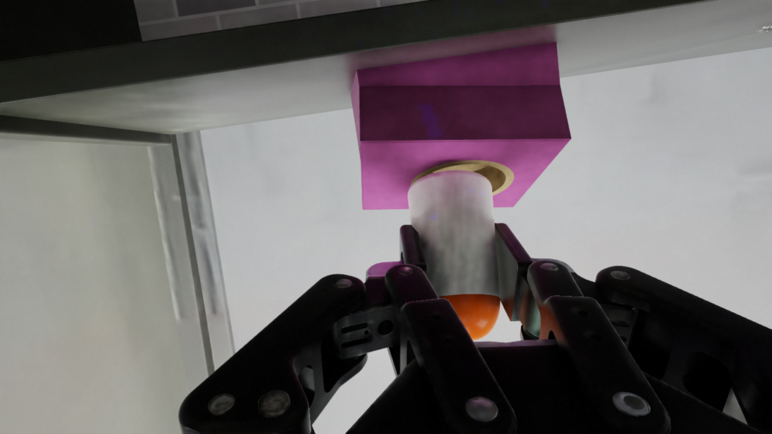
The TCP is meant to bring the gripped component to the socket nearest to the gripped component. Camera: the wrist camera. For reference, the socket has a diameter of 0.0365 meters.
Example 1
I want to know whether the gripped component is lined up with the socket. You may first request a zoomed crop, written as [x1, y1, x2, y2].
[310, 130, 560, 380]
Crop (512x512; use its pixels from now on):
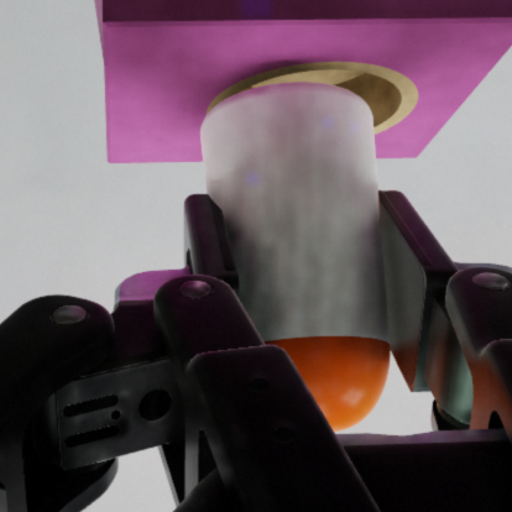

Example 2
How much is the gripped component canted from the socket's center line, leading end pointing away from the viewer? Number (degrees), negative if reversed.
0.6

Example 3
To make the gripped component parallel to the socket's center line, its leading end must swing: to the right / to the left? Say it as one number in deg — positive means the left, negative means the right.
0.0

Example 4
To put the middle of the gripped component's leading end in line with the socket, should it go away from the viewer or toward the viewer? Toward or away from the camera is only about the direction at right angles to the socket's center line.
Away

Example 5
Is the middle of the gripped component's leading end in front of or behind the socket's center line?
In front

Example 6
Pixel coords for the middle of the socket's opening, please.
(310, 110)

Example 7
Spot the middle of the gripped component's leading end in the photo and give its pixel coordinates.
(284, 115)

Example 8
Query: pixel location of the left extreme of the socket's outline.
(222, 120)

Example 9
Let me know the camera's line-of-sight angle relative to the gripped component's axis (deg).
65.6°

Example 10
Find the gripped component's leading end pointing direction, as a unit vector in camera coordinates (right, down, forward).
[-0.03, -0.93, 0.36]

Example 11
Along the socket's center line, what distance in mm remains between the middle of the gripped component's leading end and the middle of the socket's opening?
3.8 mm

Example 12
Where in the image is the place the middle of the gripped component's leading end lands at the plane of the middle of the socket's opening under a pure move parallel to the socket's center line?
(282, 97)

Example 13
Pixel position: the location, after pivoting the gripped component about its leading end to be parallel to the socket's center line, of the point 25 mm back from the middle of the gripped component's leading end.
(295, 237)
